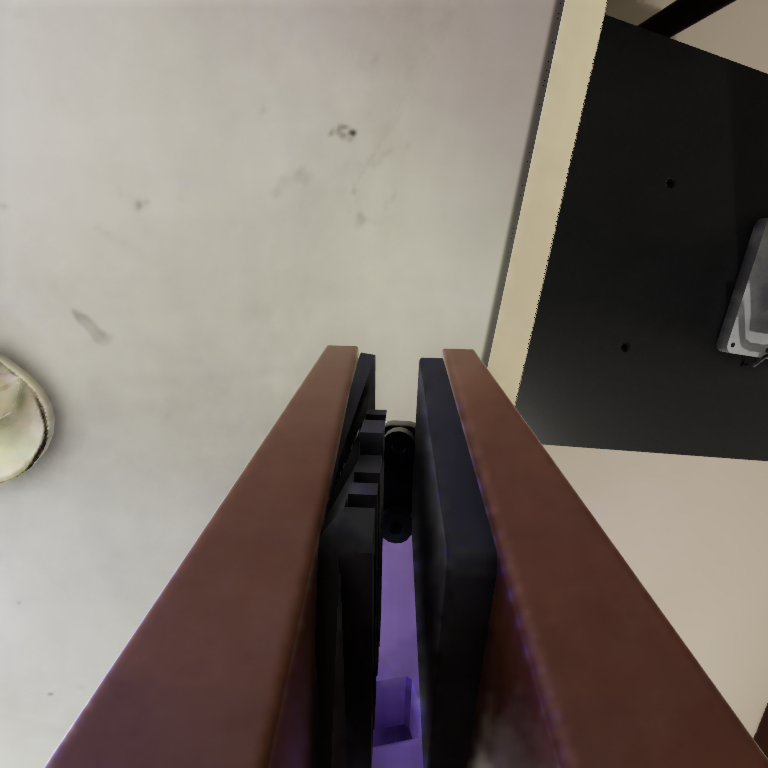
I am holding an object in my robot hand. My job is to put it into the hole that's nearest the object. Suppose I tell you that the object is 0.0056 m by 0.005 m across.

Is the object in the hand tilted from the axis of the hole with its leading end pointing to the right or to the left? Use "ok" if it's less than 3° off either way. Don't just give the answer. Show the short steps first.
Leading end at (396, 535)
10 mm back along its center line: (398, 472)
If it were straight, that would be at (399, 474)
The difference has a component of 0.4 px to the left
At about 6.95 px/mm, that's 0.4 / 6.95 = 0.1 mm
Its tail end leans asin(0.1 / 10) = 1° that way, so its leading end points to the right
=> ok
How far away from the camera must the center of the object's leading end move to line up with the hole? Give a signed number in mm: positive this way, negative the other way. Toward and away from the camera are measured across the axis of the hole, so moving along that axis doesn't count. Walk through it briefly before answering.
Leading end at (396, 535), hole at (385, 709)
Gap along the axis ≈ 28.5 mm
Pushed straight in, it lands at (389, 690)
Its miss has a component of 19.7 px further from the camera
Scale that way ≈ 5.63 px/mm
Offset = 19.7 / 5.63 = 3.5 mm
=> -3.5
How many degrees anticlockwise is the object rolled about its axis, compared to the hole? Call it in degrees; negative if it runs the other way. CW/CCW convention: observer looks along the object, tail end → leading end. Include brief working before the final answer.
Across its leading end, its midline runs from (377, 534) to (415, 537)
Matched to the hole, that would run from (378, 537) to (414, 534)
So it's rolled about 19° clockwise
=> -19
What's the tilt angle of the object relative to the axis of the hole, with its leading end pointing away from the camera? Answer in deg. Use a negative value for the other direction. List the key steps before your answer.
Leading end at (396, 535)
10 mm back along its center line: (398, 472)
If it were straight, that would be at (399, 474)
The difference has a component of 1.5 px further from the camera
At about 2.98 px/mm, that's 1.5 / 2.98 = 0.5 mm
Its tail end leans asin(0.5 / 10) = 3° that way, so its leading end points nearer to the camera
=> -3
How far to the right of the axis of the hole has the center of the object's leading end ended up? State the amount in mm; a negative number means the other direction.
0.6
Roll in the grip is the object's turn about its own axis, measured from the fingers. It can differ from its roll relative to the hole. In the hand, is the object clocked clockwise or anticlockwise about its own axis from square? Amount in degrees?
5° clockwise
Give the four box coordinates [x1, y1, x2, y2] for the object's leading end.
[377, 526, 415, 545]
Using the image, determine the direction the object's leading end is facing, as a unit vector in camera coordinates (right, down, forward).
[-0.03, 0.98, 0.20]
